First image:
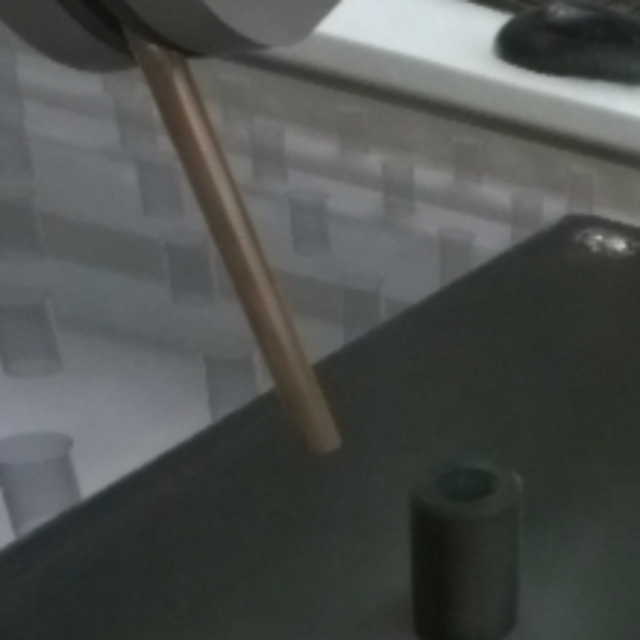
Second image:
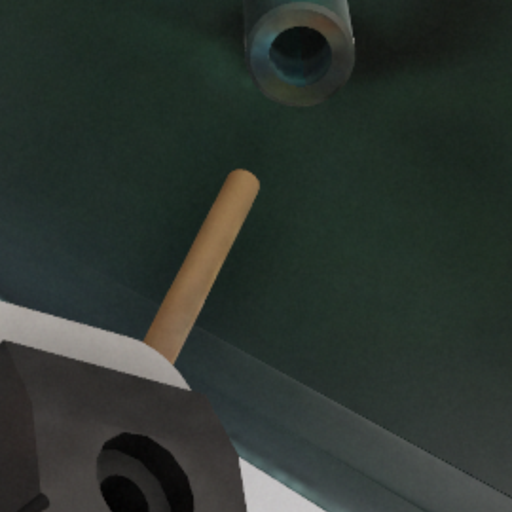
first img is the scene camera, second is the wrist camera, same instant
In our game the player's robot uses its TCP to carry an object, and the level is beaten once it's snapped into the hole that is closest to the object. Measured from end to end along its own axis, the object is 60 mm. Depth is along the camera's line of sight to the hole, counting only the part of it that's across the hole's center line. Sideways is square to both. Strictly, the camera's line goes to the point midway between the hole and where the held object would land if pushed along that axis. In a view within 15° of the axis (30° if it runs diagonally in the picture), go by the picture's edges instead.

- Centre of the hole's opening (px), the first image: (466, 484)
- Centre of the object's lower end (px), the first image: (323, 450)
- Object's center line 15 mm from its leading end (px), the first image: (242, 253)
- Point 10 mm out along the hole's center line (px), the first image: (466, 372)
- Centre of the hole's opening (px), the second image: (300, 56)
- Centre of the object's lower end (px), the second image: (244, 181)
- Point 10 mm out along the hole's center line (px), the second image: (304, 103)
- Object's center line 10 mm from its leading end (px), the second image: (202, 263)
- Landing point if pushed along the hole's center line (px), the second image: (243, 173)
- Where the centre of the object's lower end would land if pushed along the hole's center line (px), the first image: (325, 467)

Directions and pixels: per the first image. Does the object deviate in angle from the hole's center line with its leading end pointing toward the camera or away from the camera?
Toward
